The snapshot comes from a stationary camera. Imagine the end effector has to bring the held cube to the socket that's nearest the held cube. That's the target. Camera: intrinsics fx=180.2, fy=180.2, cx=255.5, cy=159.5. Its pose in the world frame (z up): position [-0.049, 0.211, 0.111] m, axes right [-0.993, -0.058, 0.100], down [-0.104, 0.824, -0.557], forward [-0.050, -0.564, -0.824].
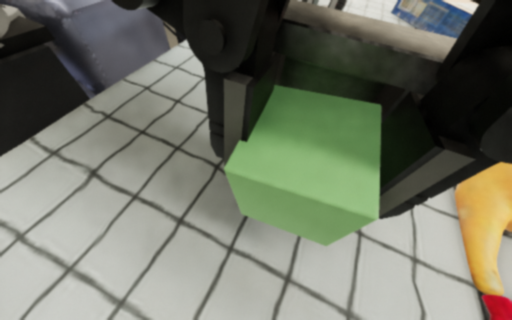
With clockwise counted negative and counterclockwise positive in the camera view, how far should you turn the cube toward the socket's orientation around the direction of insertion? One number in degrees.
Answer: -7.5°
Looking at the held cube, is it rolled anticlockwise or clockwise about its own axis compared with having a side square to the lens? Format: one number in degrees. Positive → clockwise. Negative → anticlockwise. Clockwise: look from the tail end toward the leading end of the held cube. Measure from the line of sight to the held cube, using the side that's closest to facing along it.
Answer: 0.2
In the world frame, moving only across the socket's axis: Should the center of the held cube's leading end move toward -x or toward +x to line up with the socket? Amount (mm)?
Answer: 0.0 mm
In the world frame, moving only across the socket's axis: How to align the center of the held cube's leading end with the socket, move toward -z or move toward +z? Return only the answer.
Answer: +z
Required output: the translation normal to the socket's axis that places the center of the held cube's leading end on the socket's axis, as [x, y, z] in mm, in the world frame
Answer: [0.0, 0.0, 3.9]
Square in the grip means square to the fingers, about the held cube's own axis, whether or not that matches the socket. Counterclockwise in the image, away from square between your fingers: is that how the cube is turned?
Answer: Yes
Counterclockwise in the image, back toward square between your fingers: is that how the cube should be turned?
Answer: No
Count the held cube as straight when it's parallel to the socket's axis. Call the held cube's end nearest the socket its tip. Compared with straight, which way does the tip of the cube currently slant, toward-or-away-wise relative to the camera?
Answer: Toward the camera
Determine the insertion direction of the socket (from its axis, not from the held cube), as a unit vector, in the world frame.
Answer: [-0.29, -0.96, 0.00]
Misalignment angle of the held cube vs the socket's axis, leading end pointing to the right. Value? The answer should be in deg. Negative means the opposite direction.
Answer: 1.2
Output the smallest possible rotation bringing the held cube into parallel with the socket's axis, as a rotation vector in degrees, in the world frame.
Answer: [4, -1, 1]
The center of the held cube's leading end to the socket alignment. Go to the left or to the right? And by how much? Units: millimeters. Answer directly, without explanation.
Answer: right, 0.7 mm
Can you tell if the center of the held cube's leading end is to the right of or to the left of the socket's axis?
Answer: left
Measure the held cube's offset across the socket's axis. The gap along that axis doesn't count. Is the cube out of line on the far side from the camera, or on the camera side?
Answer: On the far side from the camera, 3.8 mm.
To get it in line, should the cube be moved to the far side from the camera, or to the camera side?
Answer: To the camera side, 3.8 mm.
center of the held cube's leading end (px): x=310, y=132
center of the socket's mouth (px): x=315, y=120
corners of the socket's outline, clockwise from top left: x=278, y=53, x=406, y=89, x=339, y=165, x=262, y=139
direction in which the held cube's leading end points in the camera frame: [0.36, -0.79, 0.50]
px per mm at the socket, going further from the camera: 2.1
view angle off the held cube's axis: 46.6 degrees
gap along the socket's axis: 2.7 mm
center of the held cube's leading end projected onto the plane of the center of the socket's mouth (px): x=311, y=127
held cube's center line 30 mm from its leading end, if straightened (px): x=293, y=197
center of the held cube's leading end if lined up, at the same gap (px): x=313, y=125
